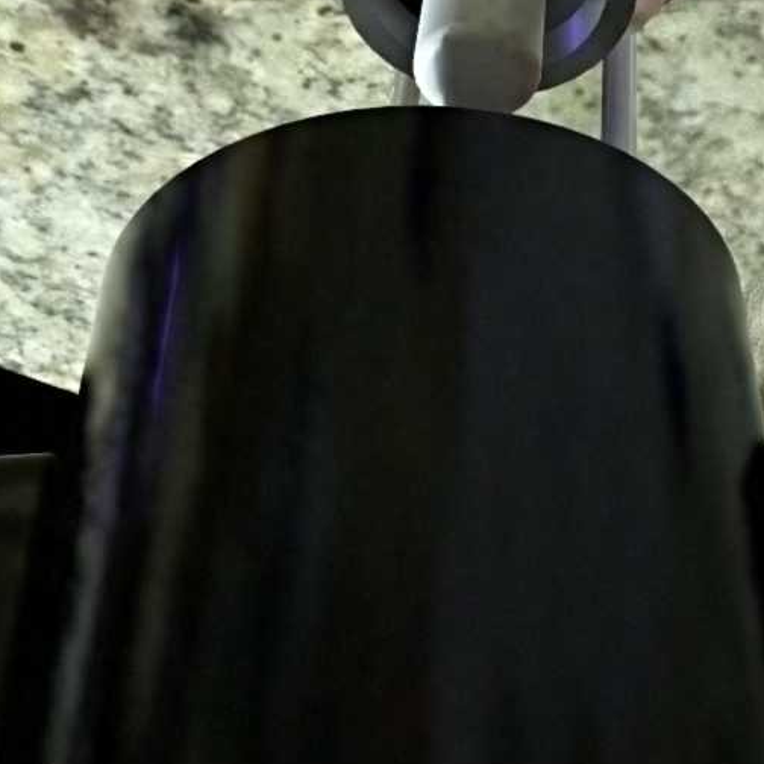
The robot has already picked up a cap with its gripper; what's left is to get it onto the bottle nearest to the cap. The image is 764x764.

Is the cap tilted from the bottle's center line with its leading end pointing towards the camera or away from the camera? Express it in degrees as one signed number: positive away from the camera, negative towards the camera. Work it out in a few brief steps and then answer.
If it were straight, the cap would be seen about 51° from end-on
It's seen about 53° from end-on
Its rear end leans 53 - 51 = 2° away from the camera, so its leading end points towards the camera
So: -2
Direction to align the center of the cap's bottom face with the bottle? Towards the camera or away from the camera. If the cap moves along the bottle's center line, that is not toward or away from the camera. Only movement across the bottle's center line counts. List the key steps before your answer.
Leading end at [422, 331], bottle at [474, 79]
Gap along the axis ≈ 26.9 mm
Pushed straight on, it lands at [451, 105]
Its miss has a component of 27.9 px away from the camera
Scale that way ≈ 7.88 px/mm
Offset = 27.9 / 7.88 = 3.5 mm
So: towards
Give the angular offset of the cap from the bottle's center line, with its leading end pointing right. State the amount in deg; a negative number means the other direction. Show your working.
Leading end at [422, 331]
30 mm back along its center line: [417, 697]
If it were straight, that would be at [375, 689]
The difference has a component of 42.6 px right
At about 15.08 px/mm, that's 42.6 / 15.08 = 2.8 mm
Its rear end leans asin(2.8 / 30) = 5° that way, so its leading end points left
So: -5
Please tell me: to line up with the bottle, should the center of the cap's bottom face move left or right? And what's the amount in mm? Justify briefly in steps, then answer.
Leading end at [422, 331], bottle at [474, 79]
Gap along the axis ≈ 26.9 mm
Pushed straight on, it lands at [451, 105]
Its miss has a component of 19.7 px left
Scale that way ≈ 10.7 px/mm
Offset = 19.7 / 10.7 = 1.8 mm
So: right, 1.8 mm
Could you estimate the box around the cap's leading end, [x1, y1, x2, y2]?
[100, 103, 741, 504]
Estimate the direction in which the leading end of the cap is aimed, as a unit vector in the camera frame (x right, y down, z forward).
[0.00, -0.66, 0.75]
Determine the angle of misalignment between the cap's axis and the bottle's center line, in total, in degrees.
6°
